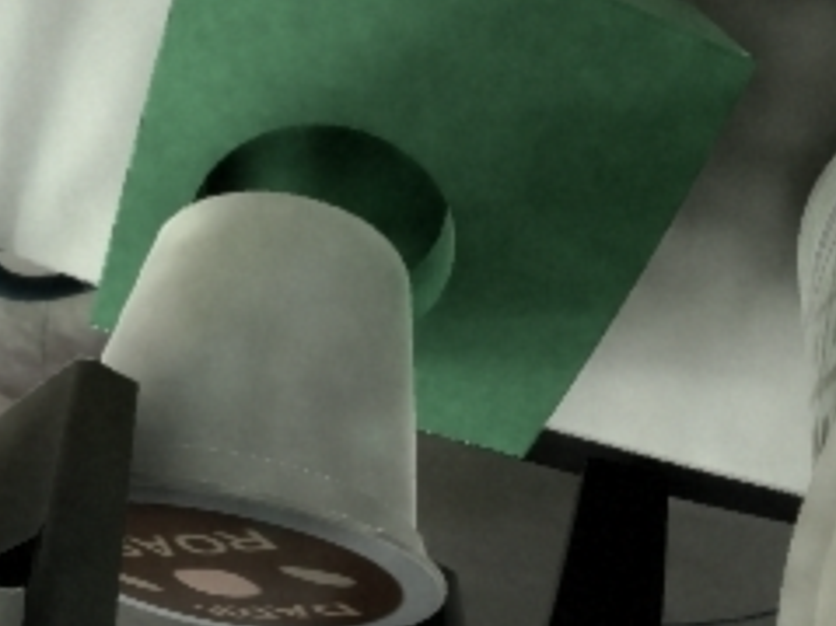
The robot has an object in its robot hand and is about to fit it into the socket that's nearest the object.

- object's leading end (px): [280, 279]
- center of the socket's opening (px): [320, 247]
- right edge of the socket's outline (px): [452, 267]
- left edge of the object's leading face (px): [152, 257]
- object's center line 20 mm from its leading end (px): [256, 401]
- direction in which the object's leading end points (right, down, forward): [0.18, -0.71, 0.68]
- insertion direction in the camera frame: [0.15, -0.46, 0.88]
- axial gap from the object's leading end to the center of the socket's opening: 15.5 mm
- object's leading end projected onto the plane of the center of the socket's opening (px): [290, 225]
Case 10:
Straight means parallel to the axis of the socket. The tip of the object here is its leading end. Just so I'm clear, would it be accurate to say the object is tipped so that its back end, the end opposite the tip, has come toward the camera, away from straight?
No
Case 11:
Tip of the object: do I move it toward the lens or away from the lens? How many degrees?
Away from the lens, 19°
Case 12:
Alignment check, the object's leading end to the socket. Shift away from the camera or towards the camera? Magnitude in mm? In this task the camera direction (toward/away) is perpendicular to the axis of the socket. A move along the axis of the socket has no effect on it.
3.1 mm away
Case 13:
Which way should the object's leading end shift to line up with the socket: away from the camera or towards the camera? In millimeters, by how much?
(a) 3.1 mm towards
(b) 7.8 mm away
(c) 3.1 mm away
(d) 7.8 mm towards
c
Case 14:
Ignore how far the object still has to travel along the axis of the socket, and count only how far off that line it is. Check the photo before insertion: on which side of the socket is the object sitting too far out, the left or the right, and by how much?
The left, 5.2 mm
